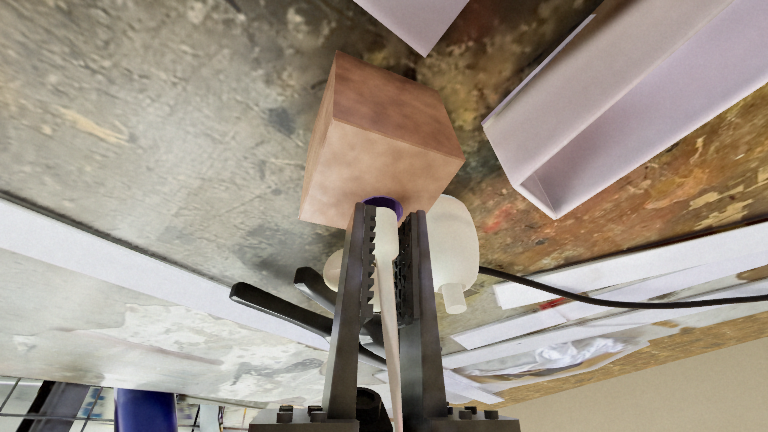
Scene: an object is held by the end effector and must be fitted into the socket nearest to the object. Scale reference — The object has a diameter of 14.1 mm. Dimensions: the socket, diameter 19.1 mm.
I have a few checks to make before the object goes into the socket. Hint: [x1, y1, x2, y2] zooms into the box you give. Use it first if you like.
[260, 130, 460, 330]
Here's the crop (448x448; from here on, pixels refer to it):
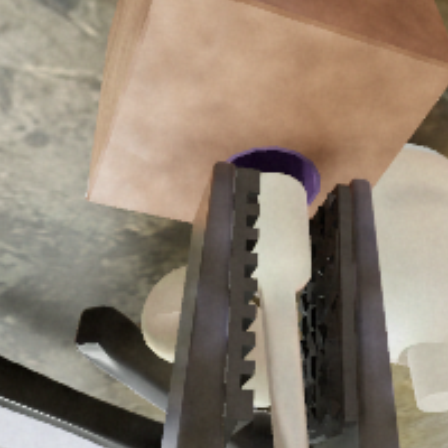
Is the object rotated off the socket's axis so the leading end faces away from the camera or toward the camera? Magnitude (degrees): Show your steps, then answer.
Leading end at (267, 199)
30 mm back along its center line: (280, 340)
If it were straight, that would be at (280, 342)
The difference has a component of 1.2 px toward the camera
At about 3.37 px/mm, that's 1.2 / 3.37 = 0.4 mm
Its rear end leans asin(0.4 / 30) = 1° that way, so its leading end points away from the camera
=> 1° away
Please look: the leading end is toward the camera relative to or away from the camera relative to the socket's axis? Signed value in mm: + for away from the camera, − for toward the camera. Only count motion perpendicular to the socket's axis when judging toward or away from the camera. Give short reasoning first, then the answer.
Leading end at (267, 199), socket at (266, 186)
Gap along the axis ≈ 5.2 mm
Pushed straight in, it lands at (266, 179)
Its miss has a component of 7.0 px toward the camera
Scale that way ≈ 3.62 px/mm
Offset = 7.0 / 3.62 = 1.9 mm
=> -1.9
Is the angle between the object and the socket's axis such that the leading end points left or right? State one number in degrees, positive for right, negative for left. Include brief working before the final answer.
Leading end at (267, 199)
30 mm back along its center line: (280, 340)
If it were straight, that would be at (280, 342)
The difference has a component of 0.0 px right
At about 6.42 px/mm, that's 0.0 / 6.42 = 0.0 mm
Its rear end leans asin(0.0 / 30) = 0° that way
=> 0
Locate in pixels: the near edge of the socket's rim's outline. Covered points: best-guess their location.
(262, 149)
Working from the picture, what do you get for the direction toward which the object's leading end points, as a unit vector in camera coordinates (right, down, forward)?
[-0.08, -0.72, 0.68]
